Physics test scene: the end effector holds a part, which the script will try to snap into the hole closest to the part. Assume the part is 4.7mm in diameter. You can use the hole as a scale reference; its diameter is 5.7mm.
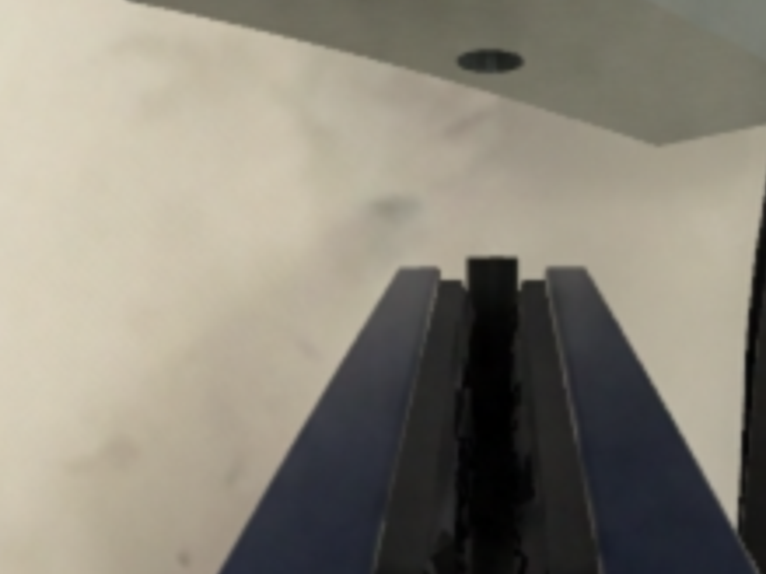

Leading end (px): (492, 257)
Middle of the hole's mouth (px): (490, 61)
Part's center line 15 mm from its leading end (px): (492, 422)
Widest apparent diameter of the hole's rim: 68 px
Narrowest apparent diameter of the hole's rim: 23 px
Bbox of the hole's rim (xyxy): [456, 49, 523, 73]
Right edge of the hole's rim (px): (524, 62)
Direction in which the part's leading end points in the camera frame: [0.00, -0.98, -0.17]
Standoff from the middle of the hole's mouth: 16 mm
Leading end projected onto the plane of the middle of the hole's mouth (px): (494, 92)
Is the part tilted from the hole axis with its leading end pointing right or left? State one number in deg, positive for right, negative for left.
-1
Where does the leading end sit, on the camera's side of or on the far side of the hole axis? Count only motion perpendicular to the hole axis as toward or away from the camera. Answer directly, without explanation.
Far side
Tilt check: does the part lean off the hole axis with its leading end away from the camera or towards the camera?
Towards
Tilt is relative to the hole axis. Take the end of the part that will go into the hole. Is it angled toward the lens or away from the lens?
Toward the lens
